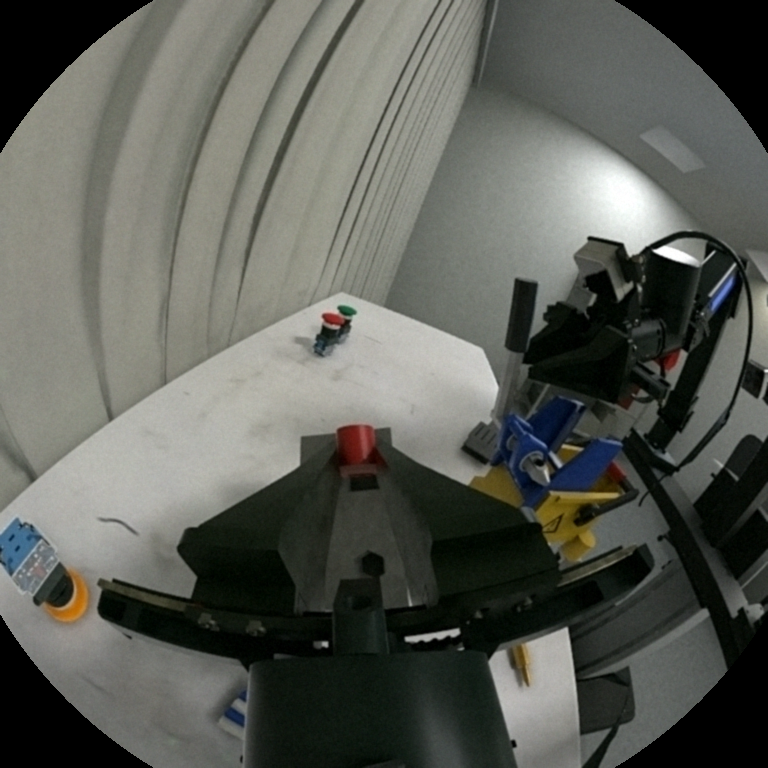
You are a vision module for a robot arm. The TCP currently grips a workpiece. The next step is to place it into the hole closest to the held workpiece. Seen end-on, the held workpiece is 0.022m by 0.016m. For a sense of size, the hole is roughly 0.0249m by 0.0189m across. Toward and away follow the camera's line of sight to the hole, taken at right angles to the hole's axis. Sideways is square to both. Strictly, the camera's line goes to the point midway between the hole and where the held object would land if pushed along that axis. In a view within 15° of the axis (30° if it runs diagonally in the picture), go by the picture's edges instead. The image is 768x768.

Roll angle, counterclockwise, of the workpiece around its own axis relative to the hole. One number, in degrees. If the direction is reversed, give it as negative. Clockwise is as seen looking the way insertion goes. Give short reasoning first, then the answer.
Across its leading end, its midline runs from (349, 463) to (370, 462)
Matched to the hole, that would run from (349, 463) to (370, 462)
So it's rolled about 0°
Answer: 0

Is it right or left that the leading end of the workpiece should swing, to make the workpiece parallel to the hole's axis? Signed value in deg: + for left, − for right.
-2

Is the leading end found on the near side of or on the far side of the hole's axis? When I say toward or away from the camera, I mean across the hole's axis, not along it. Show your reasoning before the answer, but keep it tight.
Leading end at (359, 462), hole at (362, 475)
Gap along the axis ≈ 5.4 mm
Pushed straight in, it lands at (361, 465)
Its miss has a component of 8.8 px to the far side
Scale that way ≈ 1.61 px/mm
Offset = 8.8 / 1.61 = 5.5 mm
Answer: Far side

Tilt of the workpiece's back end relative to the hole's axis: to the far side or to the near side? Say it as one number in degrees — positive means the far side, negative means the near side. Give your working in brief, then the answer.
Leading end at (359, 462)
50 mm back along its center line: (356, 447)
If it were straight, that would be at (341, 429)
The difference has a component of 22.4 px to the near side
At about 2.15 px/mm, that's 22.4 / 2.15 = 10.4 mm
Its back end leans asin(10.4 / 50) = 12° that way, so its leading end points to the far side
Answer: -12
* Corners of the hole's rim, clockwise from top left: (341, 461), (382, 457), (384, 488), (342, 492)
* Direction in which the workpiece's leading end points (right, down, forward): [-0.05, 0.37, 0.93]
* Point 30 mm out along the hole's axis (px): (352, 460)
